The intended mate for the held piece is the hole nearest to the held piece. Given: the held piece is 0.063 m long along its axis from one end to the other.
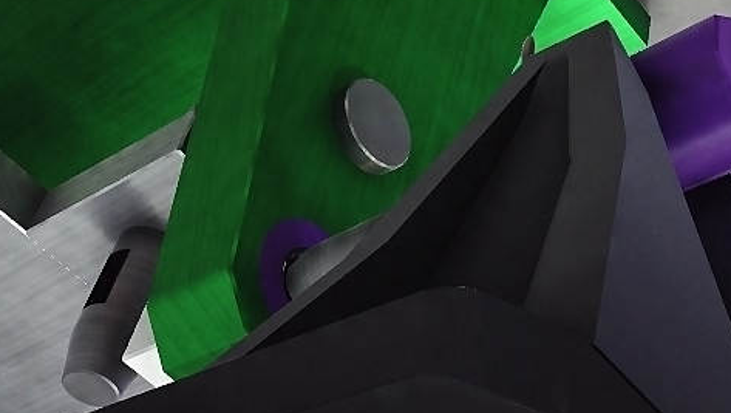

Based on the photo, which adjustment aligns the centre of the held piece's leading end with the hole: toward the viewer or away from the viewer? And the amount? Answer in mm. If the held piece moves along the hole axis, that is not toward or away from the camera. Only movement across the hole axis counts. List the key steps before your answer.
Leading end at [301, 287], hole at [310, 285]
Gap along the axis ≈ 2.6 mm
Pushed straight in, it lands at [286, 293]
Its miss has a component of 24.6 px toward the viewer
Scale that way ≈ 5.21 px/mm
Offset = 24.6 / 5.21 = 4.7 mm
So: 4.7 mm away
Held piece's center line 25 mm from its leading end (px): [456, 216]
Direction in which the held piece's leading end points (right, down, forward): [-0.75, 0.40, 0.54]
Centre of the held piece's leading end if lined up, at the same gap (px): [324, 279]
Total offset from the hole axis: 4.7 mm
